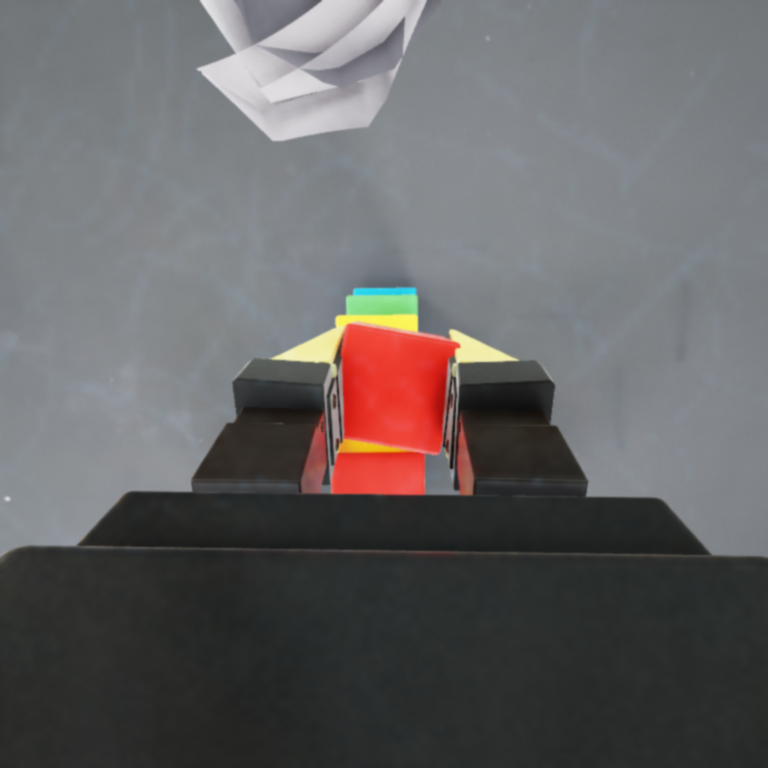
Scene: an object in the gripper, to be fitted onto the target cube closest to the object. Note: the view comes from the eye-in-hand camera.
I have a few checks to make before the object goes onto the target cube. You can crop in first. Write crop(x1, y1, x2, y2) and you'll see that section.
crop(310, 270, 540, 500)
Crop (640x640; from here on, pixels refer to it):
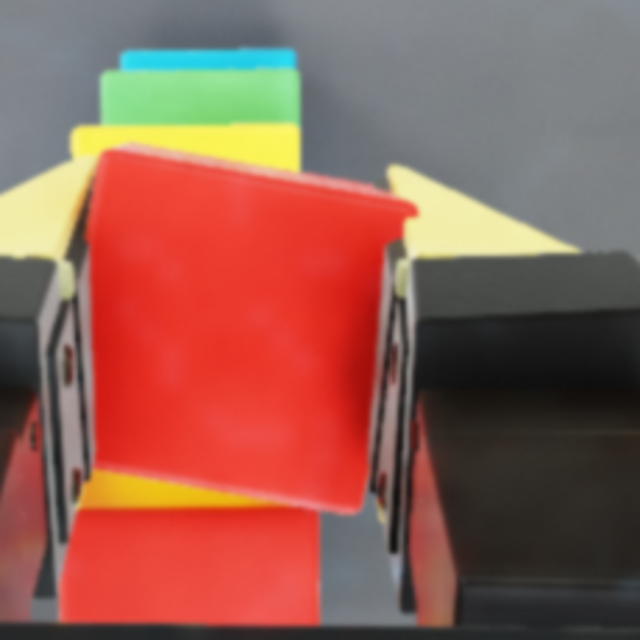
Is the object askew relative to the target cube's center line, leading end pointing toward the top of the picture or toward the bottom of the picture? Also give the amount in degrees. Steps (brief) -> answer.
Leading end at [232, 295]
20 mm back along its center line: [232, 321]
If it were straight, that would be at [229, 314]
The difference has a component of 6.5 px toward the bottom of the picture
At about 10.05 px/mm, that's 6.5 / 10.05 = 0.6 mm
Its tail end leans asin(0.6 / 20) = 2° that way, so its leading end points toward the top of the picture
So: Up, 2 degrees
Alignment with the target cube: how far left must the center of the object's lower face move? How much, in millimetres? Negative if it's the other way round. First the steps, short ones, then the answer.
Leading end at [232, 295], target cube at [186, 240]
Gap along the axis ≈ 28.2 mm
Pushed straight on, it lands at [236, 276]
Its miss has a component of 50.3 px right
Scale that way ≈ 7.59 px/mm
Offset = 50.3 / 7.59 = 6.6 mm
So: 6.6
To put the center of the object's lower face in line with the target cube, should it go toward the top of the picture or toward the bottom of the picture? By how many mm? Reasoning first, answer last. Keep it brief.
Leading end at [232, 295], target cube at [186, 240]
Gap along the axis ≈ 28.2 mm
Pushed straight on, it lands at [236, 276]
Its miss has a component of 35.8 px toward the bottom of the picture
Scale that way ≈ 7.58 px/mm
Offset = 35.8 / 7.58 = 4.7 mm
So: Up, 4.7 mm
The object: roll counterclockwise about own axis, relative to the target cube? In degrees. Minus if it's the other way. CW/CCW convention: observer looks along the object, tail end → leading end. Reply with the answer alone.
-11
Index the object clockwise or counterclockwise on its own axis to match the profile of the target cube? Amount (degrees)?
Counterclockwise, 11 degrees
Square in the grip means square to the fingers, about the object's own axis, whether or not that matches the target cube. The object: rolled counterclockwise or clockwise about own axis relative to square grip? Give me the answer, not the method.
Clockwise
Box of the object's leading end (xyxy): [80, 140, 389, 447]
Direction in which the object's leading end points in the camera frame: [0.02, -0.14, 0.99]
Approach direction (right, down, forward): [0.03, -0.11, 0.99]
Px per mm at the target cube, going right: 7.6
